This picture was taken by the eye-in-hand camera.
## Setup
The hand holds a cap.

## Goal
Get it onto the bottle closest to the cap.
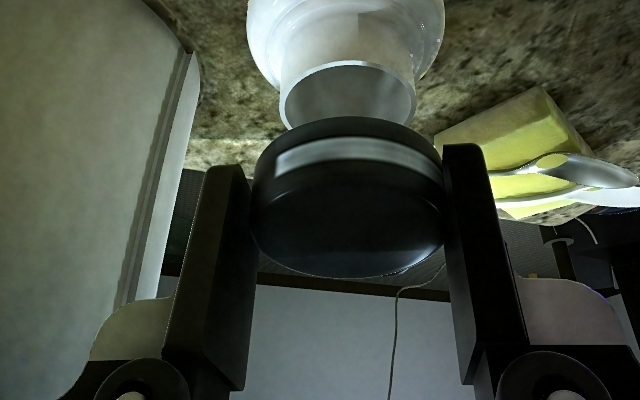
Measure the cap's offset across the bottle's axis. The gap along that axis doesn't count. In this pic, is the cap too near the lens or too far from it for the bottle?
Too far
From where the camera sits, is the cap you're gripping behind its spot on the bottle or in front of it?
Behind
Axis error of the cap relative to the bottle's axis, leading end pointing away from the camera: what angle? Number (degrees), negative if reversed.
7
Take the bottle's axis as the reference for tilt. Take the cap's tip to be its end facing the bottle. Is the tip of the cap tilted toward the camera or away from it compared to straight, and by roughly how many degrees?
Away from the camera, 7°
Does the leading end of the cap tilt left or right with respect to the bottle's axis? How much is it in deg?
0°
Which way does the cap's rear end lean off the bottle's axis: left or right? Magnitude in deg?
0°
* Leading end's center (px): [347, 182]
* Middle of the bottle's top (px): [347, 111]
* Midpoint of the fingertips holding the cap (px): [345, 183]
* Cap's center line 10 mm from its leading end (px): [348, 221]
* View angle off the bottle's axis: 51°
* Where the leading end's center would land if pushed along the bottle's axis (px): [345, 115]
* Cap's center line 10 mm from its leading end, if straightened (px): [349, 224]
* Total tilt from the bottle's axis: 7°
